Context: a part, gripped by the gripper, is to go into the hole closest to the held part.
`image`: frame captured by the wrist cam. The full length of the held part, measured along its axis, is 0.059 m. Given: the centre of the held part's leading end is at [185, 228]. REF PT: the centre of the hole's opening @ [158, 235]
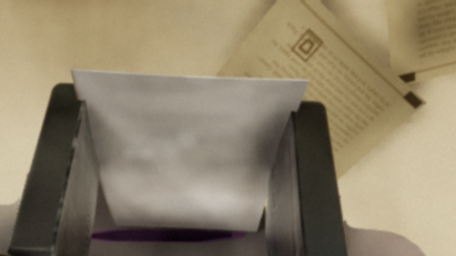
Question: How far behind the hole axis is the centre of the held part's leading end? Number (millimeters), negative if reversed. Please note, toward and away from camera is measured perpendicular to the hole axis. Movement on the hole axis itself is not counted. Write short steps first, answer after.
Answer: Leading end at [185, 228], hole at [158, 235]
Gap along the axis ≈ 1.0 mm
Pushed straight in, it lands at [185, 230]
Its miss has a component of 2.9 px away from the viewer
Scale that way ≈ 2.96 px/mm
Offset = 2.9 / 2.96 = 1.0 mm
=> 1.0
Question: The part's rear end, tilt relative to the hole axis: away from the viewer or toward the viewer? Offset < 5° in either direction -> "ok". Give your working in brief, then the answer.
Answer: If it were straight, the part would be seen about 38° from end-on
It's seen about 24° from end-on
Its rear end leans 38 - 24 = 14° toward the viewer, so its leading end points away from the viewer
=> toward
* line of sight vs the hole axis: 38°
